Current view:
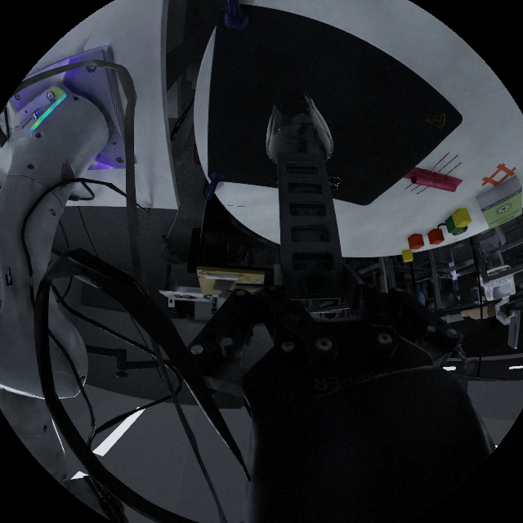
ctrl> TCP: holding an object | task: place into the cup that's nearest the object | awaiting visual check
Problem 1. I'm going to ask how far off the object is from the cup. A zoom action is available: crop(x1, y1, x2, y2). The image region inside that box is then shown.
crop(120, 10, 440, 330)
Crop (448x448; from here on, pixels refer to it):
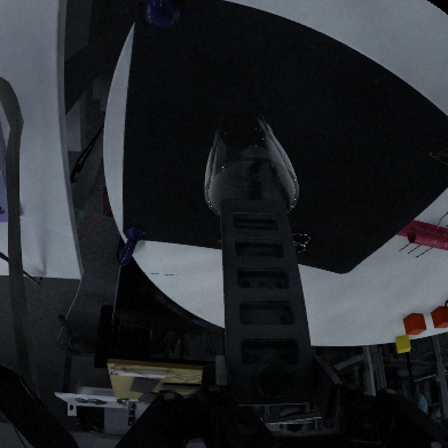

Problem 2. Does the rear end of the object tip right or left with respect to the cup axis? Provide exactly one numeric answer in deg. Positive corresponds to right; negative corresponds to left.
0.4

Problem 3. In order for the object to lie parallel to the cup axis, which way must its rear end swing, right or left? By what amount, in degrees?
0.4° left

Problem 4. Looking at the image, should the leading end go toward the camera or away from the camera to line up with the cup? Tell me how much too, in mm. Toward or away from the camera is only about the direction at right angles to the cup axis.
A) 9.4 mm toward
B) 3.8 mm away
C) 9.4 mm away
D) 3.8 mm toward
C

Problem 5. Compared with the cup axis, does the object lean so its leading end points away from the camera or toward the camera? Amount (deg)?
0.9° away

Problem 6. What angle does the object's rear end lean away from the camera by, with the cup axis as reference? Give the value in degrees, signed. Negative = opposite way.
-0.9

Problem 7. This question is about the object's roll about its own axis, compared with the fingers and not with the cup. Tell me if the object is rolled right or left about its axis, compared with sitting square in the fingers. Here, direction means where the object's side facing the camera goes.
Right

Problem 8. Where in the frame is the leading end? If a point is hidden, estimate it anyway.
(251, 201)

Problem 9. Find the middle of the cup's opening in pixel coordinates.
(252, 195)

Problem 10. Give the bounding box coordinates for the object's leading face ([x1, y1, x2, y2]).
[223, 197, 280, 205]

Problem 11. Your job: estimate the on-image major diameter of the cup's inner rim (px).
87

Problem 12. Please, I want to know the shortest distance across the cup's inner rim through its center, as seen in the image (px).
62

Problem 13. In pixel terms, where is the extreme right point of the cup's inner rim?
(295, 191)

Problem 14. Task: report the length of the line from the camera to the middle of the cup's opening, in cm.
25.0 cm

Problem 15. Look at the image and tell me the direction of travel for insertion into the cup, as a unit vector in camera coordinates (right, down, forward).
[0.01, -0.96, 0.30]

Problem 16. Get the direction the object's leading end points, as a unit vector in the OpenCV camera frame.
[0.01, -0.95, 0.31]

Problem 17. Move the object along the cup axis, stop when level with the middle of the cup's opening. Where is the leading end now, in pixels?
(249, 187)

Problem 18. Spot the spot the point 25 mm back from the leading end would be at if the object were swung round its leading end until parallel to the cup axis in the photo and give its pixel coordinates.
(255, 224)
